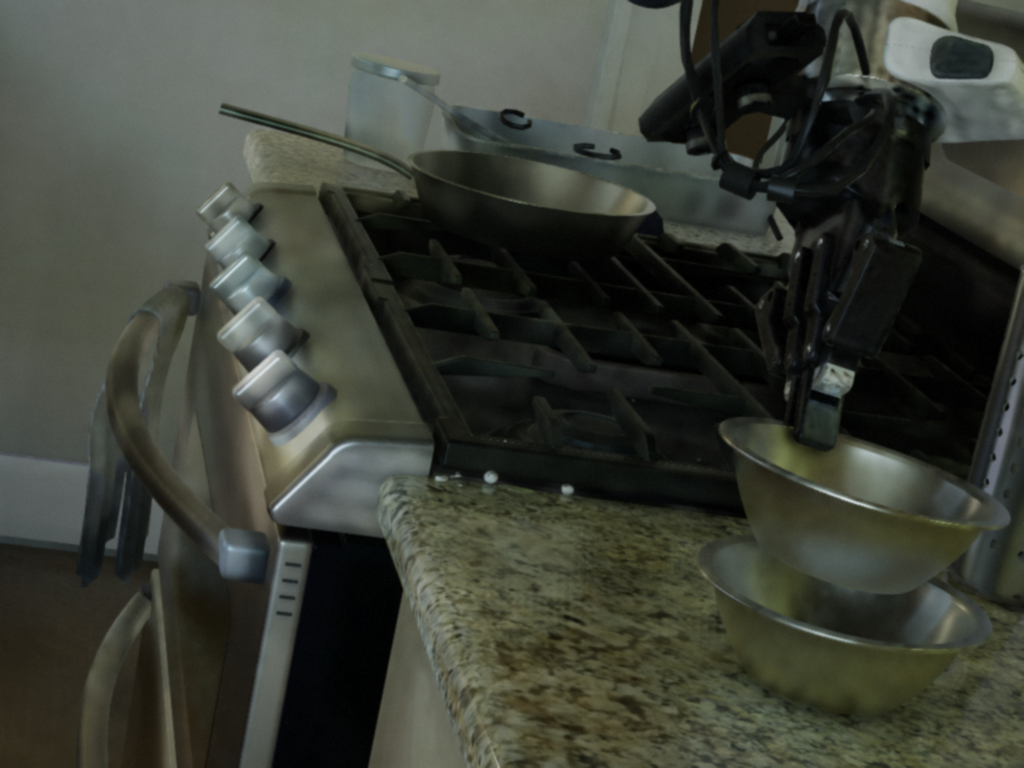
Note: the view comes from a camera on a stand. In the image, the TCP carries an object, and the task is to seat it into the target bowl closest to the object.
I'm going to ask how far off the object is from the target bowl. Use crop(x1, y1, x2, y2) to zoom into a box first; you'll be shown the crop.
crop(474, 218, 1024, 768)
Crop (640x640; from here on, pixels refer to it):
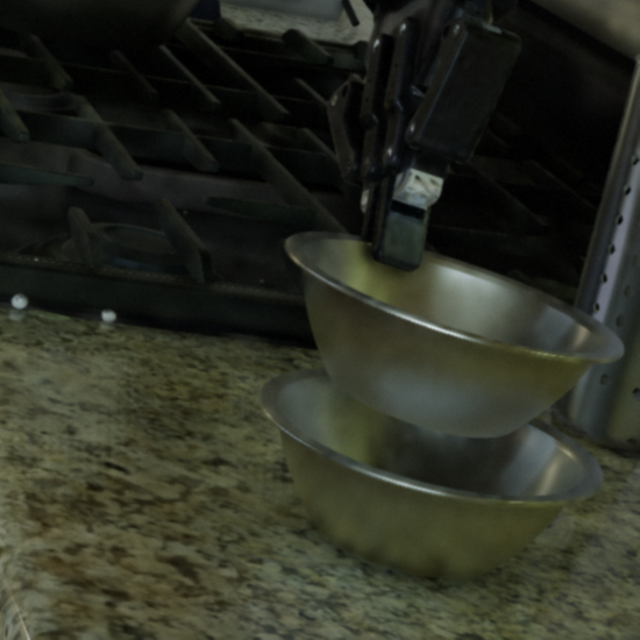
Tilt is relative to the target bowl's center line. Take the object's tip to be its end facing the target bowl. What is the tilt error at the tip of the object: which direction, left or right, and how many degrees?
Left, 4°
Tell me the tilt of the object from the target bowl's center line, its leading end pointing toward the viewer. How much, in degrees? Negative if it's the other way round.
3
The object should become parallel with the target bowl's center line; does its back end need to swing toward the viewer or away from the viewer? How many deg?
3 degrees toward
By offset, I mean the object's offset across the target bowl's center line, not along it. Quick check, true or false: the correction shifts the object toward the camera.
True
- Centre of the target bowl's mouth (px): x=430, y=431
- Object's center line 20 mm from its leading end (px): x=432, y=358
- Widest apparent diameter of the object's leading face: 187 px
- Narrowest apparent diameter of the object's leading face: 44 px
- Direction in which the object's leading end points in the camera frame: [-0.27, 0.94, 0.21]
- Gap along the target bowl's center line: 8 mm
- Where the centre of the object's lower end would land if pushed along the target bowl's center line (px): x=412, y=423
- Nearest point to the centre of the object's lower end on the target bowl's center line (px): x=435, y=412
